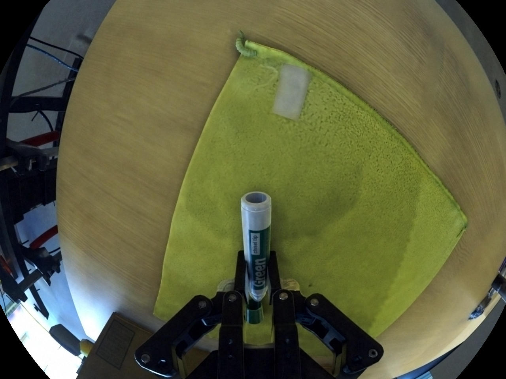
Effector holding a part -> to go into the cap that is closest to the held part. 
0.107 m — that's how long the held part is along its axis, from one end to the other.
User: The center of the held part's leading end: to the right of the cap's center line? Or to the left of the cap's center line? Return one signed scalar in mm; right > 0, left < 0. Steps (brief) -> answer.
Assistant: Leading end at (257, 298), cap at (253, 304)
Gap along the axis ≈ 10.0 mm
Pushed straight in, it lands at (257, 304)
Its miss has a component of 4.3 px right
Scale that way ≈ 1.04 px/mm
Offset = 4.3 / 1.04 = 4.1 mm
So: +4.1
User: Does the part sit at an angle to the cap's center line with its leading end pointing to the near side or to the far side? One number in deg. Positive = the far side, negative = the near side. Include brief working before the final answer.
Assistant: Leading end at (257, 298)
50 mm back along its center line: (257, 264)
If it were straight, that would be at (256, 256)
The difference has a component of 6.6 px to the near side
At about 0.79 px/mm, that's 6.6 / 0.79 = 8.4 mm
Its back end leans asin(8.4 / 50) = 10° that way, so its leading end points to the far side
So: +10
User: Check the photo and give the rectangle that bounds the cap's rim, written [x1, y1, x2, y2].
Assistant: [245, 299, 261, 310]
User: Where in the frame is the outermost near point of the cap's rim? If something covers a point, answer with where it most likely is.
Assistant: (253, 310)
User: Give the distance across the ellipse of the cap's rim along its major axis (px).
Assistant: 15 px
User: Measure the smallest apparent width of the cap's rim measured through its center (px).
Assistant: 11 px
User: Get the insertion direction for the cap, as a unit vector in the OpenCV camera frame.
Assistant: [0.03, 0.96, 0.29]
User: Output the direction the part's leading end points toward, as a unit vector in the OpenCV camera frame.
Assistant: [0.02, 0.89, 0.45]
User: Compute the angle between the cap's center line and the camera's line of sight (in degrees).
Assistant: 39 deg
